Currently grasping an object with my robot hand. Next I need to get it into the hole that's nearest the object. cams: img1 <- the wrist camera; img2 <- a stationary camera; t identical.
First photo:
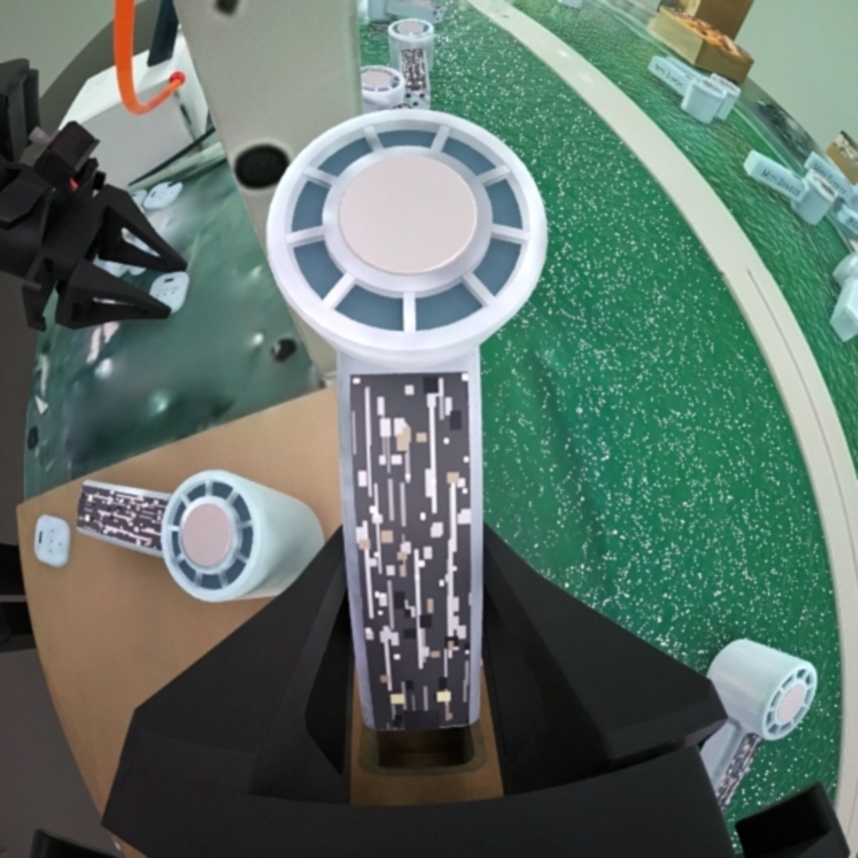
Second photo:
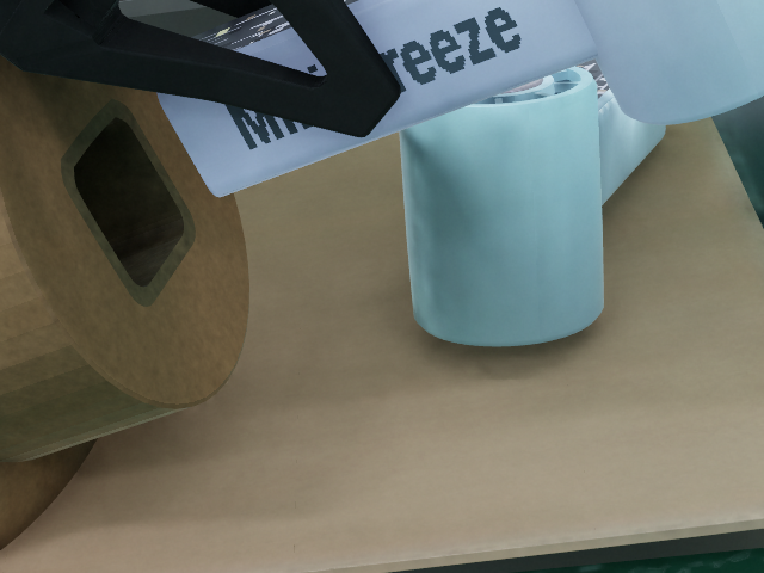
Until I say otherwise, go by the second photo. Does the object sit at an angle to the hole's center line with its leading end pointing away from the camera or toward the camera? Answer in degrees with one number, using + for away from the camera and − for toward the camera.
-1
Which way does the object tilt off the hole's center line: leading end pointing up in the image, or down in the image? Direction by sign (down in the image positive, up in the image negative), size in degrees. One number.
0
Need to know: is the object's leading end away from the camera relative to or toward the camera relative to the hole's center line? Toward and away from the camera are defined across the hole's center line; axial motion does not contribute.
Toward
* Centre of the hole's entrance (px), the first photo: (421, 733)
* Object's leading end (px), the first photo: (419, 696)
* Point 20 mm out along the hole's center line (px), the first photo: (420, 692)
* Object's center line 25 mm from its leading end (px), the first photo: (416, 625)
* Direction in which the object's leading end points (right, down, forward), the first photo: [0.03, 1.00, 0.04]
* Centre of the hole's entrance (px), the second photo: (130, 200)
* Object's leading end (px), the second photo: (204, 116)
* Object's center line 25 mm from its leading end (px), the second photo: (297, 80)
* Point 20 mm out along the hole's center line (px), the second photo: (199, 173)
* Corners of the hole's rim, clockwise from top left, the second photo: (119, 108), (189, 226), (141, 295), (66, 173)
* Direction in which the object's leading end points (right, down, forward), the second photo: [-0.86, 0.29, 0.41]
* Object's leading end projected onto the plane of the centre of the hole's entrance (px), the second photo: (105, 156)
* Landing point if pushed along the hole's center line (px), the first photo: (421, 757)
